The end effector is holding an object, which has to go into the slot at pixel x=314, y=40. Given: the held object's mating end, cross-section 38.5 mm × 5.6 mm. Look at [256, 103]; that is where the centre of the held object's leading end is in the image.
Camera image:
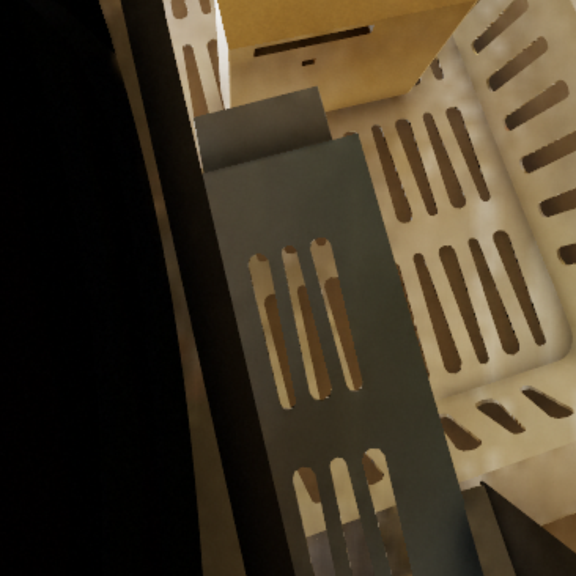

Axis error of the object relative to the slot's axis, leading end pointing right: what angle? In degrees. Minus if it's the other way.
1
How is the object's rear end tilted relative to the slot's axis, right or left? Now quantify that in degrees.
1 deg left
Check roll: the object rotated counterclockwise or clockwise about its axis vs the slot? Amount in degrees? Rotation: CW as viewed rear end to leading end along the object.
9 deg counterclockwise
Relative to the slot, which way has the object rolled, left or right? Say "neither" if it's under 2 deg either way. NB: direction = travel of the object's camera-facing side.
Left
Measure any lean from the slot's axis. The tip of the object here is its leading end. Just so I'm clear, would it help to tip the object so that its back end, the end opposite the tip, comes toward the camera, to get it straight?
Yes
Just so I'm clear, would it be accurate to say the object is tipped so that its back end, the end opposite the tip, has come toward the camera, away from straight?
No
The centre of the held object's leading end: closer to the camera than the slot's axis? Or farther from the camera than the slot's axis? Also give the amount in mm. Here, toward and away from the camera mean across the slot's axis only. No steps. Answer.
4.1 mm closer
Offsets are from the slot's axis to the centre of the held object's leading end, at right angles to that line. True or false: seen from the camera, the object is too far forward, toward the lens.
True
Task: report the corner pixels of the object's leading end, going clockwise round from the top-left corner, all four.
[192, 117], [317, 85], [318, 90], [196, 121]
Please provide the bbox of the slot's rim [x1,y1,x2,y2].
[253, 24, 375, 57]
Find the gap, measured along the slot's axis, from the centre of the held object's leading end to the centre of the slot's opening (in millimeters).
16.5
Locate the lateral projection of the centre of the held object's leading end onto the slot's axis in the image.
[328, 88]
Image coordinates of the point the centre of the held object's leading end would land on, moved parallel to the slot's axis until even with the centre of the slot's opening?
[244, 54]
